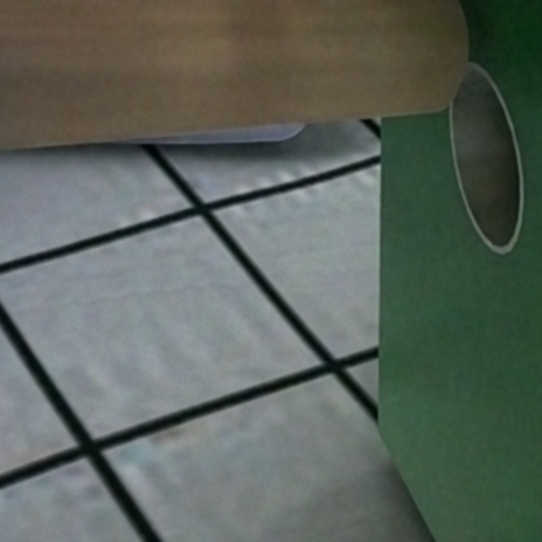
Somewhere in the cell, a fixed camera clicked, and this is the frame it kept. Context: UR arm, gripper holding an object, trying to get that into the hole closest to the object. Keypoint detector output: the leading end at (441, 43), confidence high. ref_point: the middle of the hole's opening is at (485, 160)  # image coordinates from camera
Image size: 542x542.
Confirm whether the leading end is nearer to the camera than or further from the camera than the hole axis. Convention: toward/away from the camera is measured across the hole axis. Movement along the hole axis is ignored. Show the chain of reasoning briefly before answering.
Leading end at (441, 43), hole at (485, 160)
Gap along the axis ≈ 2.8 mm
Pushed straight in, it lands at (468, 39)
Its miss has a component of 6.8 px nearer to the camera
Scale that way ≈ 3.67 px/mm
Offset = 6.8 / 3.67 = 1.9 mm
Final answer: nearer
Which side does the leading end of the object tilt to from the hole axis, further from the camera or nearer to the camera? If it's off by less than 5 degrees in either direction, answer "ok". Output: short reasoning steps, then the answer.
If it were straight, the object would be seen about 70° from end-on
It's seen about 59° from end-on
Its tail end leans 70 - 59 = 11° nearer to the camera, so its leading end points further from the camera
Final answer: further
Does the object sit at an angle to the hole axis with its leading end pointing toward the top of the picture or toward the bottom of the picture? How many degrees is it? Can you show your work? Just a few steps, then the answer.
Leading end at (441, 43)
30 mm back along its center line: (131, 52)
If it were straight, that would be at (120, 97)
The difference has a component of 38.3 px toward the top of the picture
At about 12.53 px/mm, that's 38.3 / 12.53 = 3.1 mm
Its tail end leans asin(3.1 / 30) = 6° that way, so its leading end points toward the bottom of the picture
Final answer: down, 6 degrees
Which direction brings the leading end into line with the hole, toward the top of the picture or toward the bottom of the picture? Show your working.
Leading end at (441, 43), hole at (485, 160)
Gap along the axis ≈ 2.8 mm
Pushed straight in, it lands at (468, 39)
Its miss has a component of 122.0 px toward the top of the picture
Scale that way ≈ 10.87 px/mm
Offset = 122.0 / 10.87 = 11.2 mm
Final answer: down
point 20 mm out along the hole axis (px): (287, 199)
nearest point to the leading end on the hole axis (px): (458, 165)
